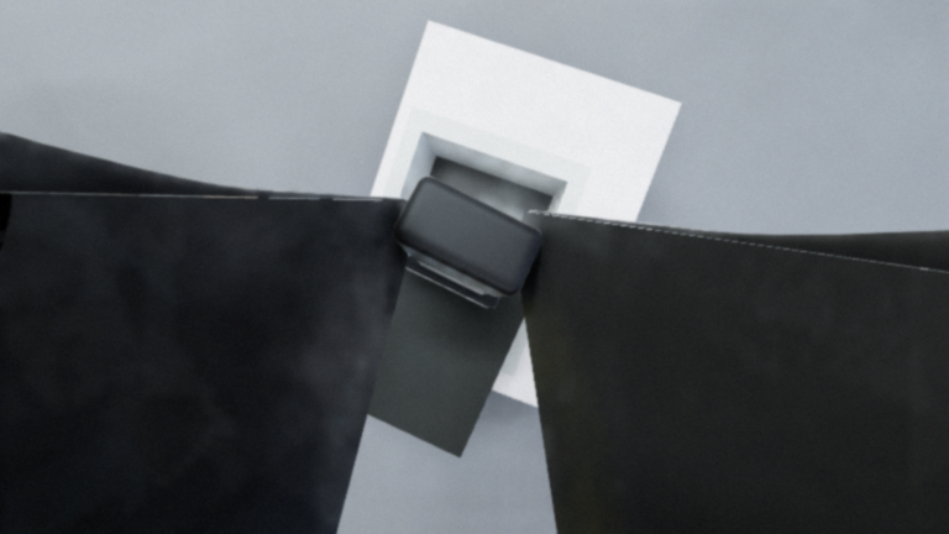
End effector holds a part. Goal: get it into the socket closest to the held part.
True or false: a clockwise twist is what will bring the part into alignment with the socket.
False
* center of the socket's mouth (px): [463, 242]
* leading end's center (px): [428, 323]
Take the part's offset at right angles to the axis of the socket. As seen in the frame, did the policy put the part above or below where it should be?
Below
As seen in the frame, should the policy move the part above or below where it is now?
Above
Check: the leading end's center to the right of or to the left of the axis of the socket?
left
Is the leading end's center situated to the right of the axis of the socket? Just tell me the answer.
no
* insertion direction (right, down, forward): [0.07, -0.05, 1.00]
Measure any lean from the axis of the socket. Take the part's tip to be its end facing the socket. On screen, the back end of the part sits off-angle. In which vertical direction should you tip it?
Down
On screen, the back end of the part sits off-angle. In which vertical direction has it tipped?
Up
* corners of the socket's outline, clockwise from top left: [421, 131], [568, 181], [504, 352], [364, 299]
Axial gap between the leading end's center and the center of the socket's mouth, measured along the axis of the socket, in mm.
Unclear when looking along the axis: roughly 10 to 24 mm. A side view would help.
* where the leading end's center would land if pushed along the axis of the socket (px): [437, 313]
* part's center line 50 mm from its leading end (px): [413, 341]
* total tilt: 12°
